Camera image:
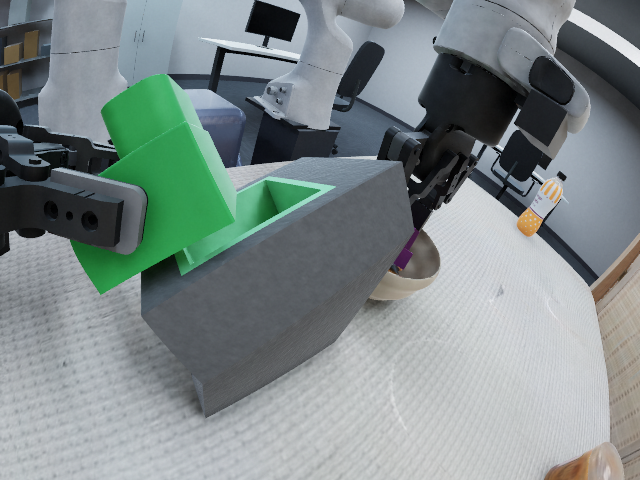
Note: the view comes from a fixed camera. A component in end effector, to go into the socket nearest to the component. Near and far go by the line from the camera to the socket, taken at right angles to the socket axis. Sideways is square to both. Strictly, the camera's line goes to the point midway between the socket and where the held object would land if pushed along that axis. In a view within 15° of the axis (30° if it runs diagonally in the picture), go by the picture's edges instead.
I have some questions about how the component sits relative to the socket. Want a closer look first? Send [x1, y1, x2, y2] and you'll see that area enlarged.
[20, 80, 410, 470]
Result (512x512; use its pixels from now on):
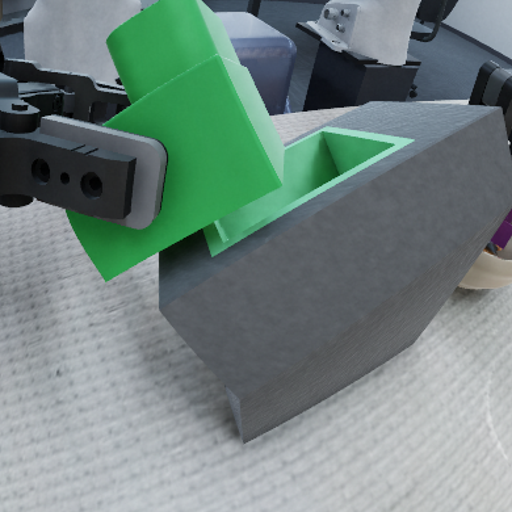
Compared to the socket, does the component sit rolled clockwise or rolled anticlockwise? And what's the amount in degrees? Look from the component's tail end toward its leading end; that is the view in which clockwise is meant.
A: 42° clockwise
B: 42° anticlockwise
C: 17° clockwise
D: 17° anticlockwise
C
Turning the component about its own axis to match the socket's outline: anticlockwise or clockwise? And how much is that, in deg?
Anticlockwise, 17°
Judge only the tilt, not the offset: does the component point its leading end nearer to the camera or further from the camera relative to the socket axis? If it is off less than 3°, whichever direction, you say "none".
Nearer
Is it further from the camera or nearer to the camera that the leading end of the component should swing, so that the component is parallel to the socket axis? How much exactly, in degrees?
Further, 5°
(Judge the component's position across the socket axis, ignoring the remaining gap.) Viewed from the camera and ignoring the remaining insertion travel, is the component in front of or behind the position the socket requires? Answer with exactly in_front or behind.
in_front
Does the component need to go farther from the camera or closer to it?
Farther from the camera, by 10.4 mm.
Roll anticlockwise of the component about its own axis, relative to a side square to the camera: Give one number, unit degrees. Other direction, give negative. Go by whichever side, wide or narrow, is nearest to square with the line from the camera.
-20
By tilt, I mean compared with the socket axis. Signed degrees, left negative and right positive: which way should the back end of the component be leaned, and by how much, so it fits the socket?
+2°
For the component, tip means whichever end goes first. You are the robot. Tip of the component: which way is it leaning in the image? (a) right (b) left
a
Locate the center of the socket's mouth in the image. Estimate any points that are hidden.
[284, 172]
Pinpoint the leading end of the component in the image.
[204, 202]
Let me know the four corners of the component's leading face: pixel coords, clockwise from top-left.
[162, 212], [284, 146], [282, 186], [104, 283]
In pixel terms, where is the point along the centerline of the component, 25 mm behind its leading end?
[170, 138]
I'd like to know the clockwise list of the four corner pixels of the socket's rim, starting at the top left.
[203, 195], [322, 130], [396, 144], [223, 243]
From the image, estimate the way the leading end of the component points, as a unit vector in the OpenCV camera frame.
[0.36, 0.84, 0.41]
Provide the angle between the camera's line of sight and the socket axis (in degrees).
74°
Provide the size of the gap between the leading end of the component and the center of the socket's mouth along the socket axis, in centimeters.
0.70 cm
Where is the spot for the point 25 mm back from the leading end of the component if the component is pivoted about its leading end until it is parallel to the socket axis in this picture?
[171, 138]
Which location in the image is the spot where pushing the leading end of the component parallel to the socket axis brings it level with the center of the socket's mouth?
[214, 219]
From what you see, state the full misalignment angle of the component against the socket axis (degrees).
5°
